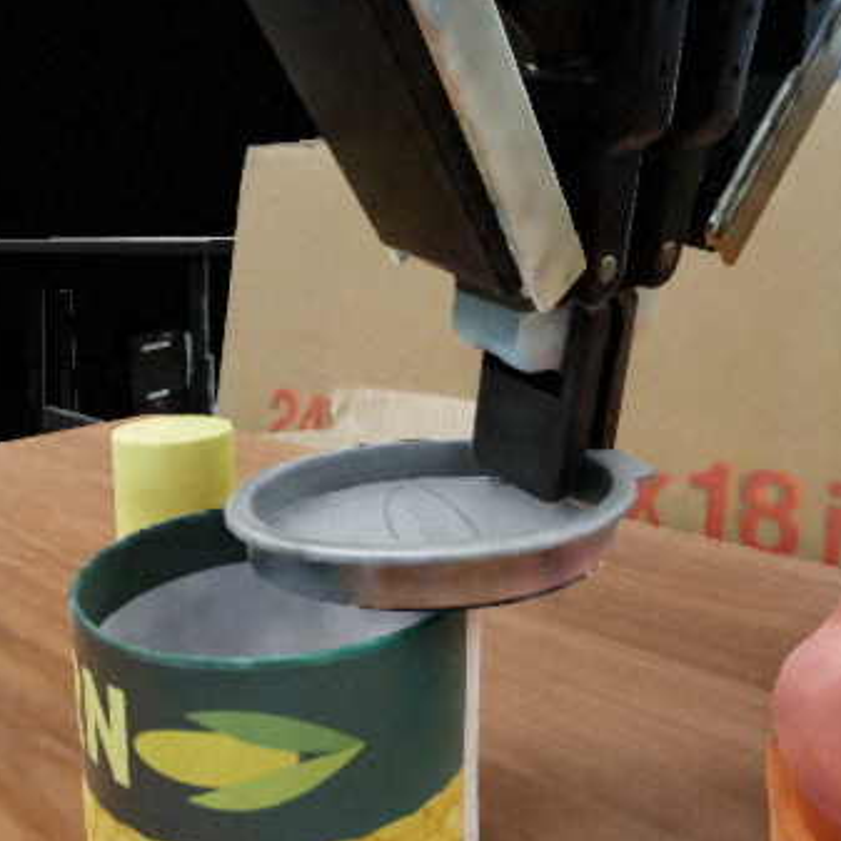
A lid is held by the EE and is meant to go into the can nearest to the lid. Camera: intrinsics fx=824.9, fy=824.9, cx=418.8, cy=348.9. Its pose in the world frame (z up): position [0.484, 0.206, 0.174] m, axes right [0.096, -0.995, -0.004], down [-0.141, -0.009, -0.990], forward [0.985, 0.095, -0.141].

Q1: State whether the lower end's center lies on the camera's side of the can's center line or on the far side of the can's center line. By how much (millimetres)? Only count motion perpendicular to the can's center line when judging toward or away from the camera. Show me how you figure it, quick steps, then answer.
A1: Lower end at (431,535), can at (283,561)
Gap along the axis ≈ 3.1 mm
Pushed straight in, it lands at (431,553)
Its miss has a component of 2.9 px away from the camera
Scale that way ≈ 2.35 px/mm
Offset = 2.9 / 2.35 = 1.2 mm
Answer: far side, 1.2 mm
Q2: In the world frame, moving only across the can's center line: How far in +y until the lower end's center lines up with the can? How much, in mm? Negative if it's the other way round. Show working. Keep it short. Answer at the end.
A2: Move right ≈ -24.4 mm, along [0.17, -0.98, 0.00]
Move away from the camera ≈ -1.2 mm, along [0.98, 0.17, 0.00]
y: -24.4 × -0.98 + -1.2 × 0.17 = 23.7 mm
Answer: 23.7
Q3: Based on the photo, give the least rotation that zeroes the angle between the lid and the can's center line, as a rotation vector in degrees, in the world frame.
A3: [2, 0, 0]
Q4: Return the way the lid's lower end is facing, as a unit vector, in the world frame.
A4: [-0.01, -0.03, -1.00]
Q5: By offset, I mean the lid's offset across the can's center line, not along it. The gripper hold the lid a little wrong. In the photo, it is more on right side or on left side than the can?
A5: Right side
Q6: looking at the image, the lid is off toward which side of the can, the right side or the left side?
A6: the right side
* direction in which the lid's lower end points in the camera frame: [0.03, 0.99, 0.13]
